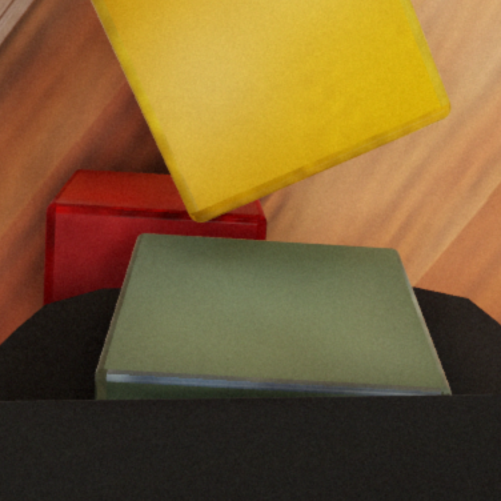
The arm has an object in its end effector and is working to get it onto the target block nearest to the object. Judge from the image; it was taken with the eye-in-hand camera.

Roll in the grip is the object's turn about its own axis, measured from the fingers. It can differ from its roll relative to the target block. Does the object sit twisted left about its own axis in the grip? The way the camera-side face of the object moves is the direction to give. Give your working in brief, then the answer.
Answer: Across its leading end, its midline runs from (134, 345) to (384, 359)
Square in the fingers, that would run from (134, 353) to (385, 351)
So it's rolled about 4° right
Answer: No

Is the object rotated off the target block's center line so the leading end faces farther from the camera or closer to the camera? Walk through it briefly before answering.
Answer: If it were straight, the object would be seen about 21° from end-on
It's seen about 31° from end-on
Its tail end leans 31 - 21 = 10° farther from the camera, so its leading end points closer to the camera
Answer: Closer

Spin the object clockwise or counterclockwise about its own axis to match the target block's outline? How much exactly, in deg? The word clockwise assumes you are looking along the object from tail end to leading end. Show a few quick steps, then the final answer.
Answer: Across its leading end, its midline runs from (134, 345) to (384, 359)
Matched to the target block, that would run from (134, 343) to (384, 361)
So it's rolled about 1° counterclockwise
Answer: 1° clockwise

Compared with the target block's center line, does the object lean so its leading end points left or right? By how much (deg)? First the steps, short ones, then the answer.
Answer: Leading end at (260, 352)
10 mm back along its center line: (260, 402)
If it were straight, that would be at (267, 387)
The difference has a component of 6.1 px left
At about 9.44 px/mm, that's 6.1 / 9.44 = 0.6 mm
Its tail end leans asin(0.6 / 10) = 3° that way, so its leading end points right
Answer: 3° right

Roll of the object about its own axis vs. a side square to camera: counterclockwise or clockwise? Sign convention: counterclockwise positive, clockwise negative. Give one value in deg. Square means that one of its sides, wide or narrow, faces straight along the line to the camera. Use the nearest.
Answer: -4

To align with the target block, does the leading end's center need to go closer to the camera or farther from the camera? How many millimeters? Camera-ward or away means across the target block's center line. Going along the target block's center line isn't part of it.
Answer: 1.6 mm farther

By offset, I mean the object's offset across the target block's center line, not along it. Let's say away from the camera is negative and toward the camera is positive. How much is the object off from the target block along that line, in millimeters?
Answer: +1.6 mm
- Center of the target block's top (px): (152, 314)
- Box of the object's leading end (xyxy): [132, 230, 400, 462]
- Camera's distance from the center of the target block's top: 12.5 cm
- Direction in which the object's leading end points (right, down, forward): [0.00, -0.36, 0.93]
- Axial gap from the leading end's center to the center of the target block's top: 19.8 mm
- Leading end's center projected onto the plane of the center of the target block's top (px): (250, 300)
